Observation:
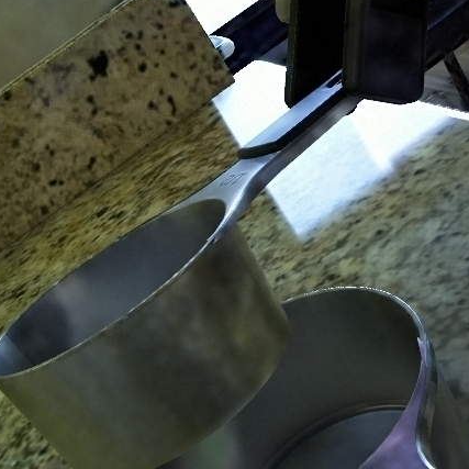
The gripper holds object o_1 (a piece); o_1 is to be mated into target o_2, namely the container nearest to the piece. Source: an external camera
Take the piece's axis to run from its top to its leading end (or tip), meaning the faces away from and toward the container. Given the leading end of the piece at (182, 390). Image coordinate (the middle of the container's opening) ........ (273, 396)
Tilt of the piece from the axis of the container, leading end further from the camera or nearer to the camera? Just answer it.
Nearer

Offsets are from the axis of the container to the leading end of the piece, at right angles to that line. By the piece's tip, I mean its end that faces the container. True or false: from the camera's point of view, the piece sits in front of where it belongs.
True

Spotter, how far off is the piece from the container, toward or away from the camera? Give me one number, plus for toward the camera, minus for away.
+5 mm
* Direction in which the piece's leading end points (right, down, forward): [0.54, 0.81, 0.23]
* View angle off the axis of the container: 56 degrees
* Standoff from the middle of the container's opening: 21 mm
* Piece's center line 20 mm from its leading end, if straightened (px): (137, 333)
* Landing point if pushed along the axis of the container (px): (225, 446)
